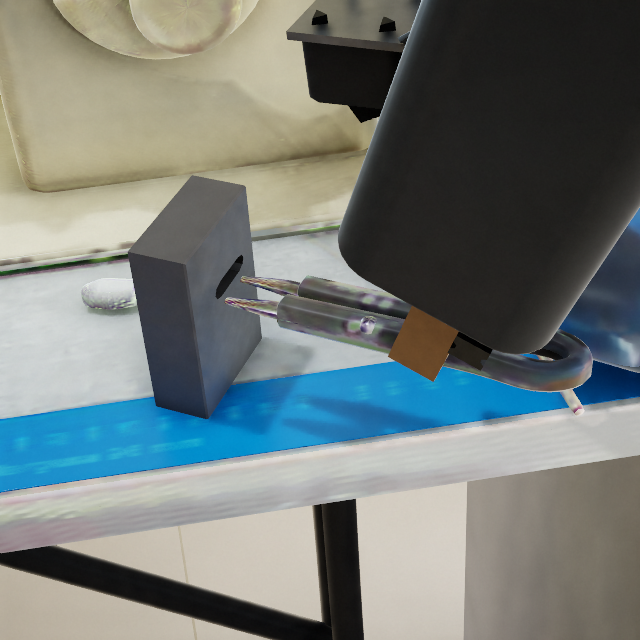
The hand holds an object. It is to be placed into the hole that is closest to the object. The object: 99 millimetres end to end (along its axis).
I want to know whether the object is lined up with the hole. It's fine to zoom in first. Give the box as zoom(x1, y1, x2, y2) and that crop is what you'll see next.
zoom(110, 140, 440, 470)
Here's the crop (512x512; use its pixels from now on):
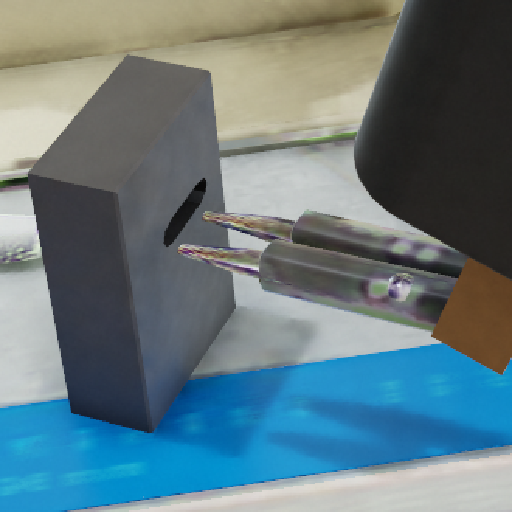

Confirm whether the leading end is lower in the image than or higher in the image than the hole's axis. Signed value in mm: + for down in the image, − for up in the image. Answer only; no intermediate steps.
3

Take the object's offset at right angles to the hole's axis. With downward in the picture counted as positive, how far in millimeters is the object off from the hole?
+3 mm

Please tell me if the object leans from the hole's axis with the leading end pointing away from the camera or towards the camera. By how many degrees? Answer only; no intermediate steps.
Away, 0.1°

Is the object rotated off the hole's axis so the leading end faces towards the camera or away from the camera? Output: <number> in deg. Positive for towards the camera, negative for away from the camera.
-0.1

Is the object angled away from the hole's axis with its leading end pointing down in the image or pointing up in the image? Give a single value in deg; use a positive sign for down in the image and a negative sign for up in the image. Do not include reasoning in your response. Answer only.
-0.4

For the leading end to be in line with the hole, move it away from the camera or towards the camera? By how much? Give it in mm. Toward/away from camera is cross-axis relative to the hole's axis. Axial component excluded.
Away, 12 mm

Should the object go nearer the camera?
No
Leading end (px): (191, 231)
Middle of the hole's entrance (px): (185, 212)
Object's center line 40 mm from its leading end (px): (402, 280)
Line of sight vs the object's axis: 67.1°
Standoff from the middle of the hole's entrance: 7 mm
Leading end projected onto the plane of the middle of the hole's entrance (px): (156, 223)
